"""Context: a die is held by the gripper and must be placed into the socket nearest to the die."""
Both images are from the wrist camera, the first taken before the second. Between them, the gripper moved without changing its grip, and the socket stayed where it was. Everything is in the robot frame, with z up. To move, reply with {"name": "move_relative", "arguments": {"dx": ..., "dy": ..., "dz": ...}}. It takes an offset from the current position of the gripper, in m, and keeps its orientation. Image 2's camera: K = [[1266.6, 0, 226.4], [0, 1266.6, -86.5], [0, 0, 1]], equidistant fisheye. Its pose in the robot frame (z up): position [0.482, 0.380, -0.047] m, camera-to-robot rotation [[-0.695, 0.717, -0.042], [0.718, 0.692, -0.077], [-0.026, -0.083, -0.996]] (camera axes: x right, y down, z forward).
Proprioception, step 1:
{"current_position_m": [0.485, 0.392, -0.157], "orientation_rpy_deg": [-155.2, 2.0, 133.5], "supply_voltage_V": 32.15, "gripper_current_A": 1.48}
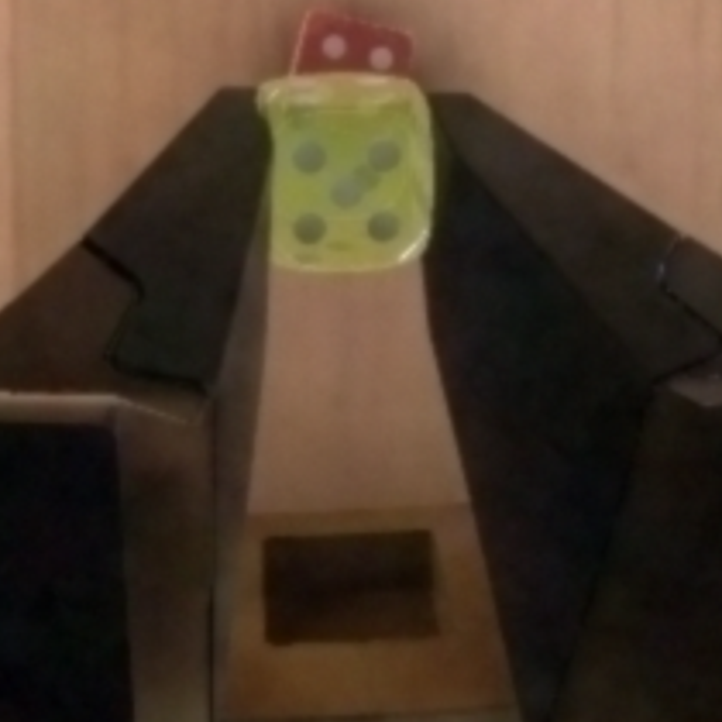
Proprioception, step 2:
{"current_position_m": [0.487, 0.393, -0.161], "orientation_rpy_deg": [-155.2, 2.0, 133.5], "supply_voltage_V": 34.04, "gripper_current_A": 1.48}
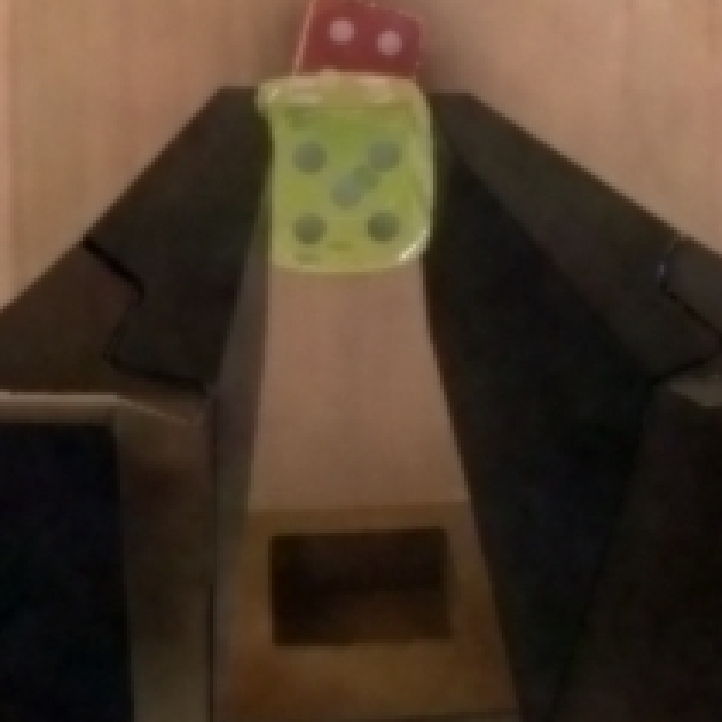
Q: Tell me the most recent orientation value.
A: [-155.2, 2.0, 133.5]
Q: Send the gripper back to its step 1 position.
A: {"name": "move_relative", "arguments": {"dx": -0.002, "dy": -0.001, "dz": 0.004}}
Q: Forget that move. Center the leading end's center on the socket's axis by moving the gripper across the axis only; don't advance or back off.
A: {"name": "move_relative", "arguments": {"dx": -0.001, "dy": 0.002, "dz": 0.003}}
